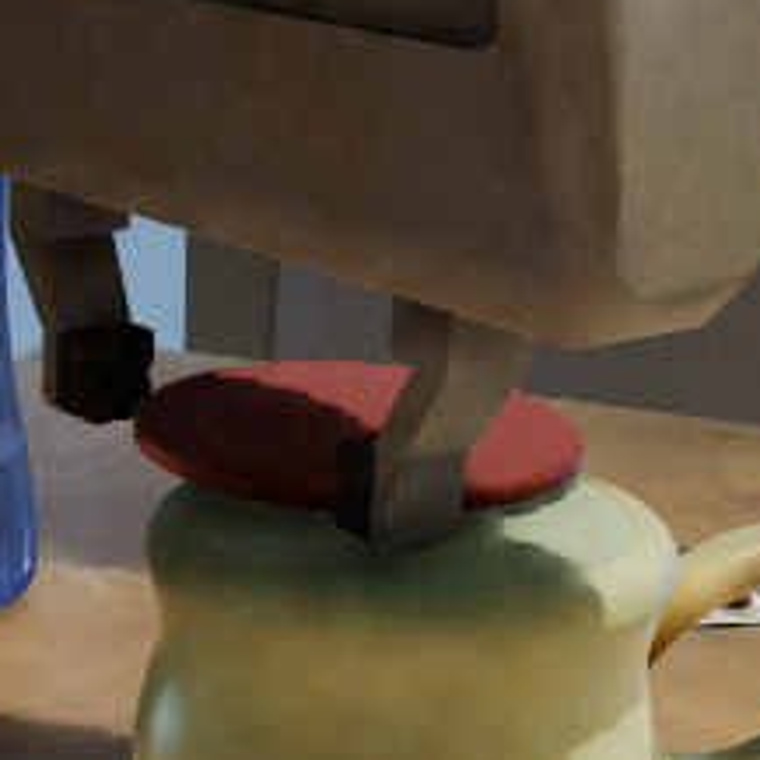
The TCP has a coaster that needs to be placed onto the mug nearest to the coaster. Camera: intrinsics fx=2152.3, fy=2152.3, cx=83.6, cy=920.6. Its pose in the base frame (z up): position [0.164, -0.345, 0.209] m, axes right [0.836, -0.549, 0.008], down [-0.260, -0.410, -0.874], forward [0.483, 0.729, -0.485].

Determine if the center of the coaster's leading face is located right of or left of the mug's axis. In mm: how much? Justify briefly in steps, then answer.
Lower end at [355, 441], mug at [410, 512]
Gap along the axis ≈ 3.3 mm
Pushed straight on, it lands at [354, 457]
Its miss has a component of 60.3 px left
Scale that way ≈ 5.18 px/mm
Offset = 60.3 / 5.18 = 11.6 mm
Answer: Left, 11.6 mm

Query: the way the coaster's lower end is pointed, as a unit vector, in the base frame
[0.00, 0.02, -1.00]

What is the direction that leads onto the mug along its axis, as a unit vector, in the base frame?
[0.00, 0.00, -1.00]

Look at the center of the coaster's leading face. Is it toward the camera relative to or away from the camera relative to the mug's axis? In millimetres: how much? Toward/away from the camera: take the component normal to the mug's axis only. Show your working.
Lower end at [355, 441], mug at [410, 512]
Gap along the axis ≈ 3.3 mm
Pushed straight on, it lands at [354, 457]
Its miss has a component of 52.0 px away from the camera
Scale that way ≈ 1.56 px/mm
Offset = 52.0 / 1.56 = 33.3 mm
Answer: Away, 33.3 mm

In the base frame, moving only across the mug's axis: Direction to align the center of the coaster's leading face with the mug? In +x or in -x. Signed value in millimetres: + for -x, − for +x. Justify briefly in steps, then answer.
Move right ≈ 11.7 mm, along [0.75, -0.66, 0.00]
Move away from the camera ≈ -33.3 mm, along [0.66, 0.75, 0.00]
x: 11.7 × 0.75 + -33.3 × 0.66 = -13.2 mm
Answer: 13.2

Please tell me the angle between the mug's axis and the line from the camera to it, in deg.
72°

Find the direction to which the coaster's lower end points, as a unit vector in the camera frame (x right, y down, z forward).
[-0.02, 0.87, 0.50]

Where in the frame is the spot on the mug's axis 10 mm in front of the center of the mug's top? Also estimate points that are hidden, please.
[415, 460]
